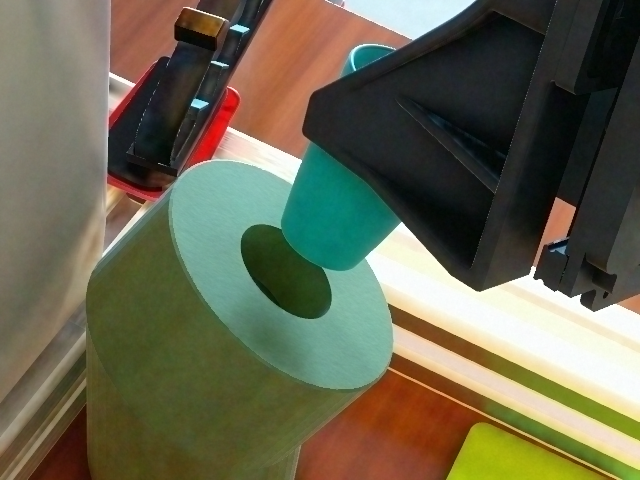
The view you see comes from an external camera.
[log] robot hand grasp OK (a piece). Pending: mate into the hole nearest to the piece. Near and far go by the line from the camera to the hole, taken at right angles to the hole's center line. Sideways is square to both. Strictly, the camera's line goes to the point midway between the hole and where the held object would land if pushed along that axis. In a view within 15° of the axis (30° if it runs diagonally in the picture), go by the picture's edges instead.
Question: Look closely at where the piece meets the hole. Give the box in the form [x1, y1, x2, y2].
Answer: [180, 140, 400, 360]
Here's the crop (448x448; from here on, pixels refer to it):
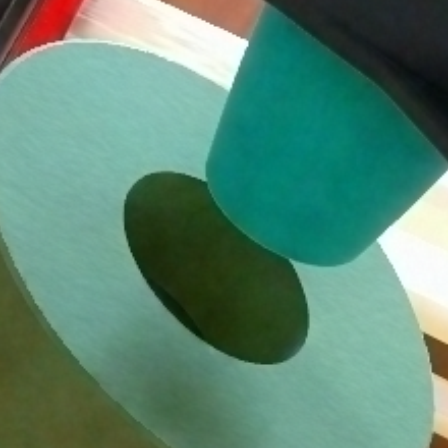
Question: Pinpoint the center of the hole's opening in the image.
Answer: (217, 266)
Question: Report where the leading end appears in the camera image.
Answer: (281, 208)
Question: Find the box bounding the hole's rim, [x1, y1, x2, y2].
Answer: [123, 171, 308, 364]
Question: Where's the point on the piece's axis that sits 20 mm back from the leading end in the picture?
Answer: (352, 99)
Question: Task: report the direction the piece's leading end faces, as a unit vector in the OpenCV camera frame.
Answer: [-0.47, 0.73, 0.49]
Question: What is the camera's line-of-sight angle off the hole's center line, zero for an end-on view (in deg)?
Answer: 57°
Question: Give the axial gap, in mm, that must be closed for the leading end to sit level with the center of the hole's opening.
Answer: 14 mm
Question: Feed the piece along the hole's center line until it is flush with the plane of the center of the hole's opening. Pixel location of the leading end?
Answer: (220, 266)
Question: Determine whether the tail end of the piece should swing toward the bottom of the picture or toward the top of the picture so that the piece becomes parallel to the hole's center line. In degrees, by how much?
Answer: down, 12°
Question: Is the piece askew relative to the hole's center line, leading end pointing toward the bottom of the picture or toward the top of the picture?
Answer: down
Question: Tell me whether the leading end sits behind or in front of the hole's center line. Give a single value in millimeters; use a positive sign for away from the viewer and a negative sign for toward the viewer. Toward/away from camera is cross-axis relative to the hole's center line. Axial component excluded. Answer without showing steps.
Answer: 1
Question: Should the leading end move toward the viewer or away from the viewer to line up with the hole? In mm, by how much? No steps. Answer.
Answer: toward, 1 mm
